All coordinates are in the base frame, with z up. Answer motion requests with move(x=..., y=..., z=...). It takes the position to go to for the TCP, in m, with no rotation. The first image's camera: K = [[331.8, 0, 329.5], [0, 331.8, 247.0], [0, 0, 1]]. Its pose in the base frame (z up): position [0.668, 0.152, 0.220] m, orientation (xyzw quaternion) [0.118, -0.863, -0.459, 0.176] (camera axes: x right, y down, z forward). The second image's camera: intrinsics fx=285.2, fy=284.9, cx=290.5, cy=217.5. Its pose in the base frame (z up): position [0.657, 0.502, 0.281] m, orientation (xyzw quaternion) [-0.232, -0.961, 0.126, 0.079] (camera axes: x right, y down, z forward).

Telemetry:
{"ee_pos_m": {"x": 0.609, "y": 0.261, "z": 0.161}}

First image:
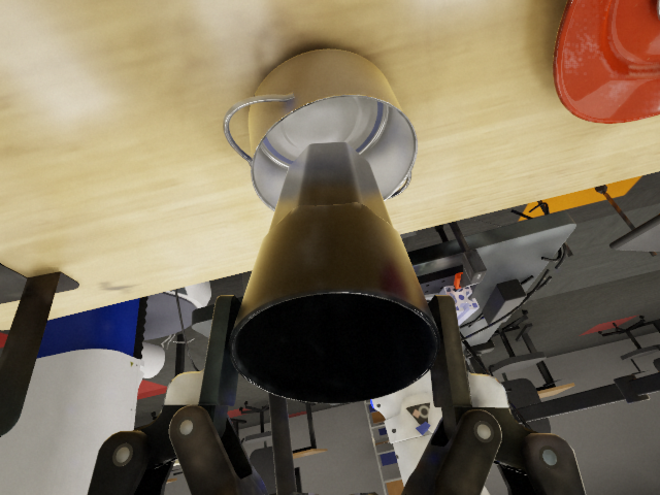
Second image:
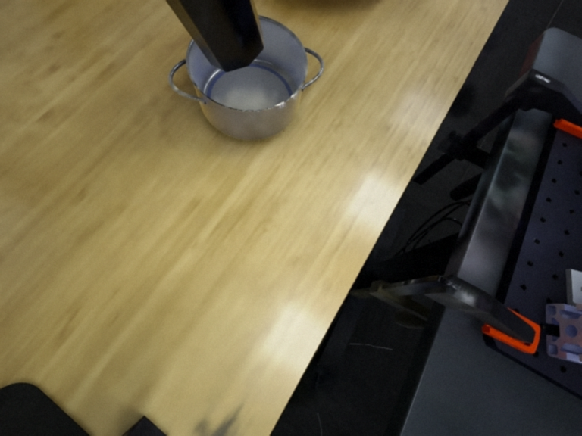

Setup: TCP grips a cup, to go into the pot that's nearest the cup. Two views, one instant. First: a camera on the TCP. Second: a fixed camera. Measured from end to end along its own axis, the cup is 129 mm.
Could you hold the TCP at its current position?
move(x=0.609, y=0.261, z=0.161)
